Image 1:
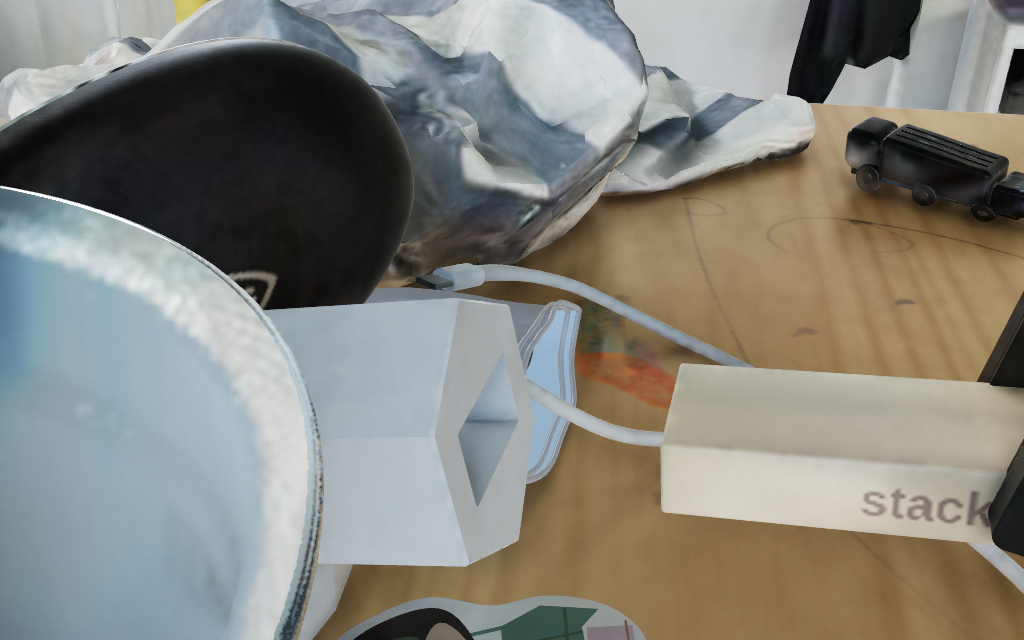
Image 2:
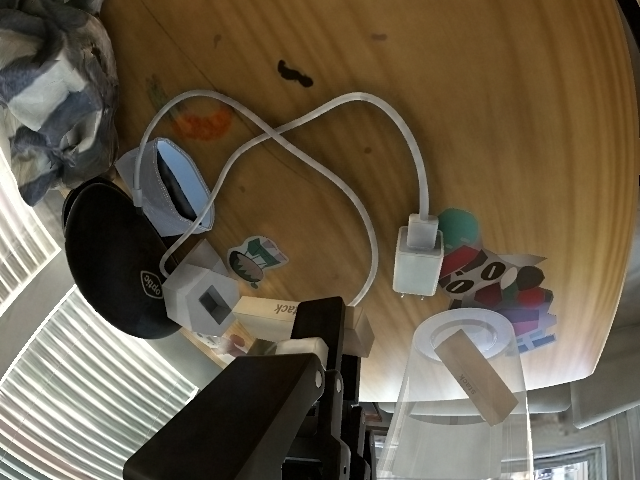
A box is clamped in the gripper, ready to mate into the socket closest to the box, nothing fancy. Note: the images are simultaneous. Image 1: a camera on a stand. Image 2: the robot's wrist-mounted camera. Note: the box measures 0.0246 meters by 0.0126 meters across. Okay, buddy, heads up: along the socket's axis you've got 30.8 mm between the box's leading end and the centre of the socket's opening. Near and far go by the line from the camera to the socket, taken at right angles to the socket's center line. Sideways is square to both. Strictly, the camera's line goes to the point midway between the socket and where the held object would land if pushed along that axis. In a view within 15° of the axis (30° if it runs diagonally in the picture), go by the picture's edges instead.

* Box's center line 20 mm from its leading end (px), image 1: x=800, y=444
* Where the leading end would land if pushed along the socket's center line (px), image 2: x=218, y=305
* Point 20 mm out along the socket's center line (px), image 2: x=233, y=312
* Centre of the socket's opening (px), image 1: x=490, y=426
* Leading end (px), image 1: x=670, y=434
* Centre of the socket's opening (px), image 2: x=215, y=305
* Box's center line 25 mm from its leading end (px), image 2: x=279, y=322
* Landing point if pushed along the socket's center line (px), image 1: x=489, y=437
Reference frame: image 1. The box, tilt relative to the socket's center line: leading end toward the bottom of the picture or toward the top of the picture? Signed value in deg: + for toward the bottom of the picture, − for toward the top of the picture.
-5.8
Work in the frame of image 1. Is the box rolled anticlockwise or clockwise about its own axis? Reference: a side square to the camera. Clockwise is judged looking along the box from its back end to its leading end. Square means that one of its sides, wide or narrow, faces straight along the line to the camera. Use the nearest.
Anticlockwise
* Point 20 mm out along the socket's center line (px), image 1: x=605, y=424
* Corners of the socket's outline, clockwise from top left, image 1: x=503, y=351, x=519, y=419, x=477, y=508, x=457, y=434
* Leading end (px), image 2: x=247, y=316
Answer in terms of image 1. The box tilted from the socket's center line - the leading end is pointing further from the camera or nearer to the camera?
Nearer
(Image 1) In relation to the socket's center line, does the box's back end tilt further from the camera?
Yes
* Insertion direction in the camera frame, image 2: [-0.80, -0.06, 0.59]
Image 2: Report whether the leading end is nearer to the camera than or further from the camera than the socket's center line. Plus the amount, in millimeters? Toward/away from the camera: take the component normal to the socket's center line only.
Further, 2.0 mm
